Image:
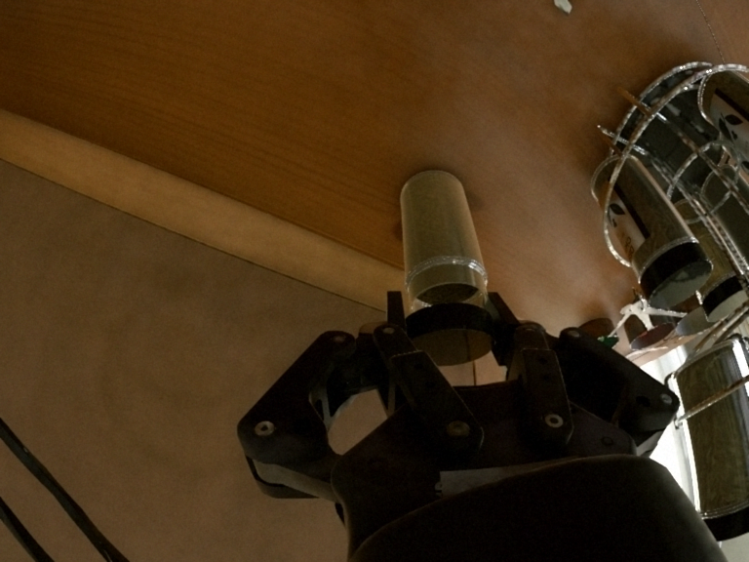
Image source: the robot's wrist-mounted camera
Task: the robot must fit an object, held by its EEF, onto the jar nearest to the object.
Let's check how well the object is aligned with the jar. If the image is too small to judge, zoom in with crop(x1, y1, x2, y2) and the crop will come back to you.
crop(380, 260, 530, 410)
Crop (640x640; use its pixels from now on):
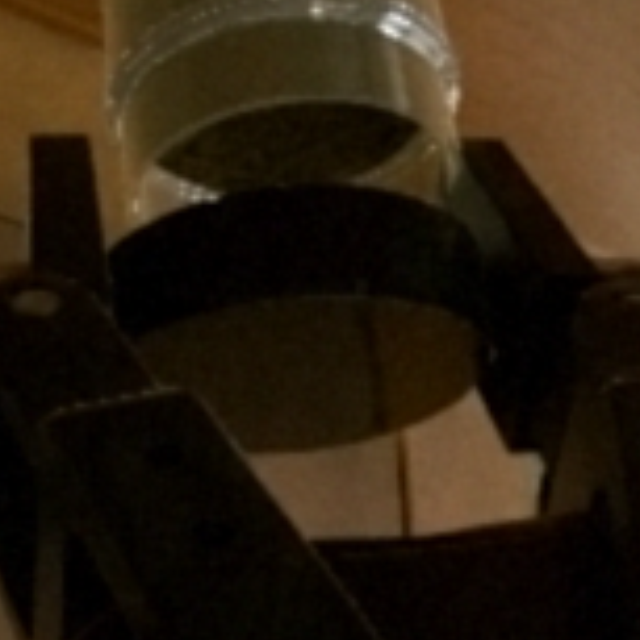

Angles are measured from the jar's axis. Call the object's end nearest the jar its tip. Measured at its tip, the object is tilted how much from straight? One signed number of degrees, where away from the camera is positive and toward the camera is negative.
-2°

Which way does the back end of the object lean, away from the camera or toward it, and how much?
Away from the camera, 2 degrees.

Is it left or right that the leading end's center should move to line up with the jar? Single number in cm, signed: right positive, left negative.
+0.3

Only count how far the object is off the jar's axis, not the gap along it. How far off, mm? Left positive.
3 mm

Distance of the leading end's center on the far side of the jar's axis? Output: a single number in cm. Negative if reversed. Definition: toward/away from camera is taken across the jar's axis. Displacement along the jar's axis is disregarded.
0.0
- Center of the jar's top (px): (295, 197)
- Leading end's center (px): (284, 285)
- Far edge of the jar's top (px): (304, 281)
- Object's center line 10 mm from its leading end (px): (291, 365)
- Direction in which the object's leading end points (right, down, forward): [0.02, -0.81, 0.58]
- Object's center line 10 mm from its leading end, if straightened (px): (292, 364)
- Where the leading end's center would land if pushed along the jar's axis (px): (274, 201)
